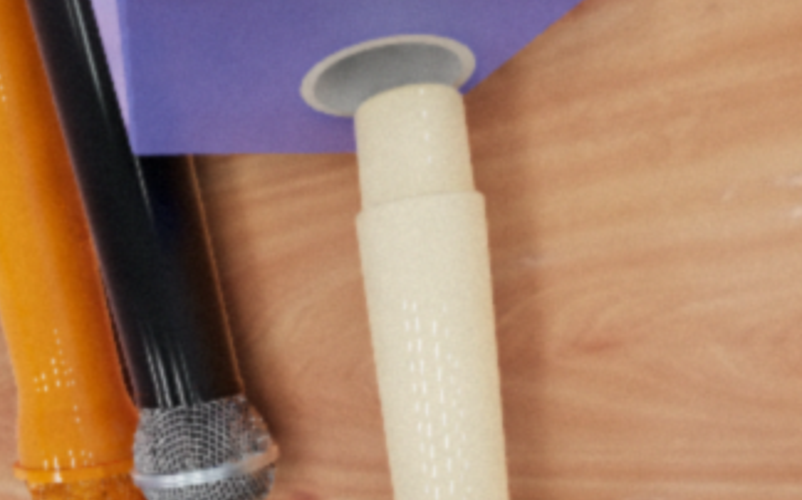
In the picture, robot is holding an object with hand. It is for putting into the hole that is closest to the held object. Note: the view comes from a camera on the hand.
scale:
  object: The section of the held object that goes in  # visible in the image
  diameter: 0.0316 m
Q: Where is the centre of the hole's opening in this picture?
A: (387, 82)
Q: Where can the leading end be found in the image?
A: (407, 106)
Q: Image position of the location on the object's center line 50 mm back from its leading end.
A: (432, 332)
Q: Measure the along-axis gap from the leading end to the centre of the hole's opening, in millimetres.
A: 2.8 mm
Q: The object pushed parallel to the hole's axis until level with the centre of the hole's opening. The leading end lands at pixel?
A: (405, 91)
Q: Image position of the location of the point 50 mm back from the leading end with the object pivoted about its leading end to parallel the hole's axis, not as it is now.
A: (431, 332)
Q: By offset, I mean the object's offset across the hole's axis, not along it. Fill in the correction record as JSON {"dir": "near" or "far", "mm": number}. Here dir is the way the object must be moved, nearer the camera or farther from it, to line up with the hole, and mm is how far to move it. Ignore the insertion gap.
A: {"dir": "near", "mm": 6.2}
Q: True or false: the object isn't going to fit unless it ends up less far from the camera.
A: True
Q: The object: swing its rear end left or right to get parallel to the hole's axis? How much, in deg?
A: 0°
